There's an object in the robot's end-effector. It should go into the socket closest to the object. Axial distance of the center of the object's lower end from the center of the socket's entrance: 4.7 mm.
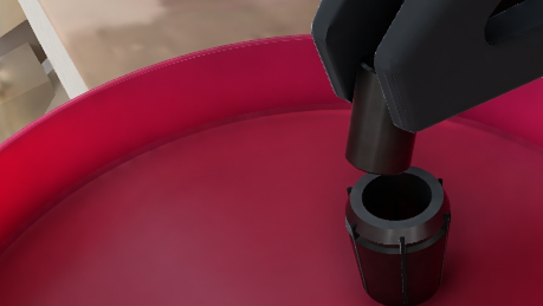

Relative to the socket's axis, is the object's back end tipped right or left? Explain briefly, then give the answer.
Leading end at (377, 161)
10 mm back along its center line: (388, 97)
If it were straight, that would be at (373, 106)
The difference has a component of 15.7 px right
At about 7.28 px/mm, that's 15.7 / 7.28 = 2.2 mm
Its back end leans asin(2.2 / 10) = 13° that way, so its leading end points left
Answer: Right
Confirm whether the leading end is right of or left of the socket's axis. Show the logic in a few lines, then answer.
Leading end at (377, 161), socket at (396, 196)
Gap along the axis ≈ 4.7 mm
Pushed straight in, it lands at (379, 185)
Its miss has a component of 16.7 px left
Scale that way ≈ 6.87 px/mm
Offset = 16.7 / 6.87 = 2.4 mm
Answer: Left
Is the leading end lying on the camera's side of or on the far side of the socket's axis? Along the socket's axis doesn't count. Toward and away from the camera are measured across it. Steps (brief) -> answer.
Leading end at (377, 161), socket at (396, 196)
Gap along the axis ≈ 4.7 mm
Pushed straight in, it lands at (379, 185)
Its miss has a component of 11.9 px away from the camera
Scale that way ≈ 4.69 px/mm
Offset = 11.9 / 4.69 = 2.5 mm
Answer: Far side
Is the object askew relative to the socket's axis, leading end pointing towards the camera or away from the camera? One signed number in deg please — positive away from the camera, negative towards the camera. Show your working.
If it were straight, the object would be seen about 49° from end-on
It's seen about 65° from end-on
Its back end leans 65 - 49 = 16° away from the camera, so its leading end points towards the camera
Answer: -16
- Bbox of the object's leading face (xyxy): [344, 146, 410, 176]
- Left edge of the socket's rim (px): (361, 198)
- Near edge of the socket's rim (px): (398, 221)
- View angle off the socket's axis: 47°
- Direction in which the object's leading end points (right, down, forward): [-0.16, 0.87, 0.46]
